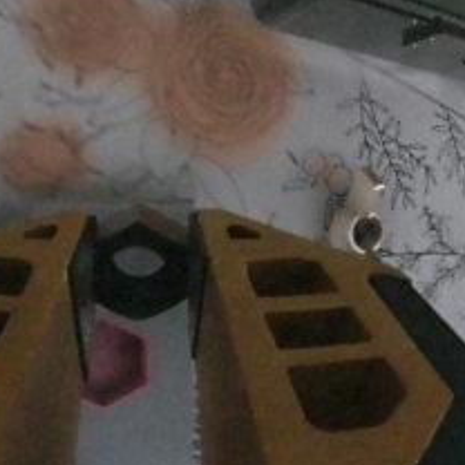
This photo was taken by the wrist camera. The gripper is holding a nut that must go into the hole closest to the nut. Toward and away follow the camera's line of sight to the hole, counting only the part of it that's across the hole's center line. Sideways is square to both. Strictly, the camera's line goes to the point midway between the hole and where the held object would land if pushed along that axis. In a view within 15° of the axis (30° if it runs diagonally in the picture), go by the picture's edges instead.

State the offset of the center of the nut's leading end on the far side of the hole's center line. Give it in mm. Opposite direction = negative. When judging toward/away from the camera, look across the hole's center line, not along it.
-29.5
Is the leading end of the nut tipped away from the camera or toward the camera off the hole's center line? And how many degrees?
10° toward
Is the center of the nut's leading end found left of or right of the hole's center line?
right
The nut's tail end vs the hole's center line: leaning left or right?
left
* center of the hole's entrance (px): (103, 364)
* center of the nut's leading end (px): (138, 250)
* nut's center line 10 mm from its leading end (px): (137, 274)
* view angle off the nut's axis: 25°
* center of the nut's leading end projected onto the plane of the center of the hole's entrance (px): (113, 231)
